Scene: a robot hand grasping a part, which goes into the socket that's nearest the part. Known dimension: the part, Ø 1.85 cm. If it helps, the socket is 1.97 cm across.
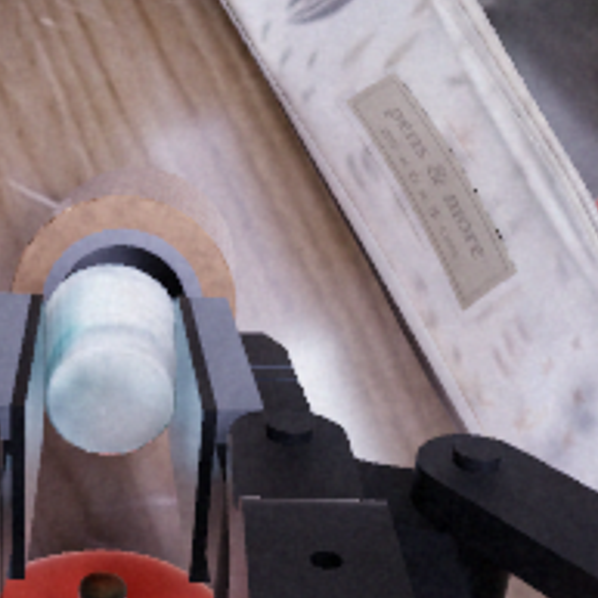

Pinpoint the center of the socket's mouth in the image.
(122, 308)
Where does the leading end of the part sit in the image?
(110, 325)
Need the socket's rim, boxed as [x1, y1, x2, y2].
[57, 244, 187, 371]
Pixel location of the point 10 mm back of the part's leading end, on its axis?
(110, 362)
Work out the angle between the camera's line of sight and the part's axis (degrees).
28.8
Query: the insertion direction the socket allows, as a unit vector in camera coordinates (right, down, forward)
[0.15, -0.17, 0.97]
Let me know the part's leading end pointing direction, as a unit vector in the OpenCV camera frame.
[0.04, -0.39, 0.92]
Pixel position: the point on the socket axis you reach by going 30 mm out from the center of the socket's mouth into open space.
(102, 368)
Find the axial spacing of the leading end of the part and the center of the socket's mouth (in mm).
15.3
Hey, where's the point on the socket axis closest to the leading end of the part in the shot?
(112, 336)
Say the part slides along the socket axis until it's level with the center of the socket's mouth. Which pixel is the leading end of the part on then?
(119, 298)
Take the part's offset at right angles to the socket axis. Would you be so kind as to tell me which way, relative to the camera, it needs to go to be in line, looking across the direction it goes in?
Away from the camera
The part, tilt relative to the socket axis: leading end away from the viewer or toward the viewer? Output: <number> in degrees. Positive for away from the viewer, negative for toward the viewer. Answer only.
-11.1
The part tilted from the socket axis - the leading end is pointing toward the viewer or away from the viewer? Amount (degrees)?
11.1° toward
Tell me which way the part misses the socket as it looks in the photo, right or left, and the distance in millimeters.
Left, 0.9 millimeters
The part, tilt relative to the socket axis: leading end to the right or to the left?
left
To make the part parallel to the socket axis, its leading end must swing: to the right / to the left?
right
